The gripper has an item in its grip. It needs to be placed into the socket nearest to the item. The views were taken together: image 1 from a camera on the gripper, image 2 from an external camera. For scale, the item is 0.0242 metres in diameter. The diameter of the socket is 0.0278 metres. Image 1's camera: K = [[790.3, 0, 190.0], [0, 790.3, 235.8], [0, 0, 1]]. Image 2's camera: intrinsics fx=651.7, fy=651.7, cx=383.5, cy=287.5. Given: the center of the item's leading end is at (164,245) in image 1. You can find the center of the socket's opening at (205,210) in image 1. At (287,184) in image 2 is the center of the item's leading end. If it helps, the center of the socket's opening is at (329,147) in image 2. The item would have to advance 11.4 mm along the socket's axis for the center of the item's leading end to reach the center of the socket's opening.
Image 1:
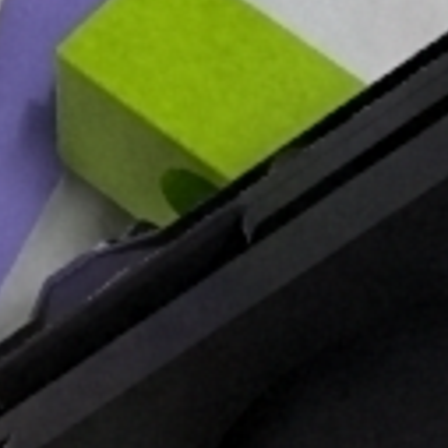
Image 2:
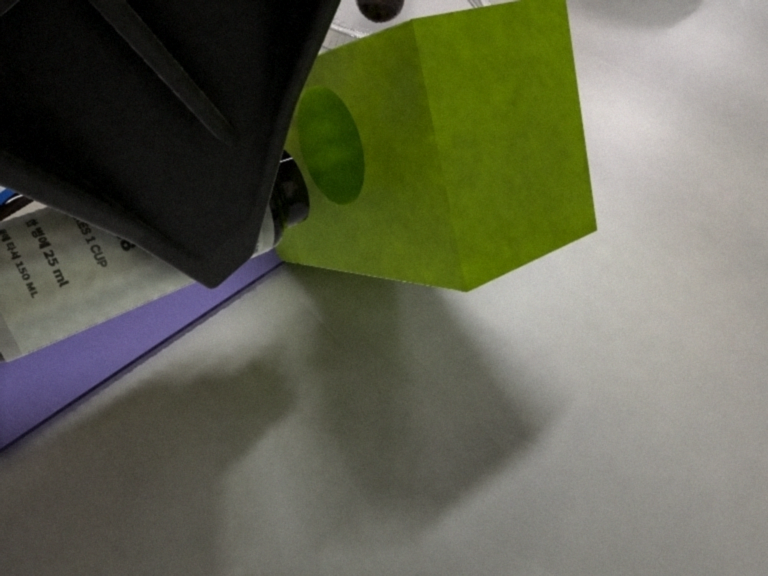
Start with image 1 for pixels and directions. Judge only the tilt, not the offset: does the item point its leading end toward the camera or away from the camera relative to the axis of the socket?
Toward

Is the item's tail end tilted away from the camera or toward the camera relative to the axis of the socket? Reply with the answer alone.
Away

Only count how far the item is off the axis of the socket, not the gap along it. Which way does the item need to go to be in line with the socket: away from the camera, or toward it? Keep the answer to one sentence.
It needs to go toward the camera.

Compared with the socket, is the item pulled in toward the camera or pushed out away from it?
Pushed out
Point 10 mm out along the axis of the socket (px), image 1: (180,239)
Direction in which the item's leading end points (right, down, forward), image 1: [0.61, -0.72, 0.32]
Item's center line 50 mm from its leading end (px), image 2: (66,268)
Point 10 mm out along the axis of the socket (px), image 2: (291,157)
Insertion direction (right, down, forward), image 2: [0.79, -0.34, 0.51]
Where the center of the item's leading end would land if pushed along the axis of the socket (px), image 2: (328,172)
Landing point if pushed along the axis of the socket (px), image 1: (192,212)

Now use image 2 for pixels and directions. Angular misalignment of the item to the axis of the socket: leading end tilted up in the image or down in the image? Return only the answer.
Up

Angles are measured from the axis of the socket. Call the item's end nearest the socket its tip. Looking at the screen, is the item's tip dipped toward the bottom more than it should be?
No
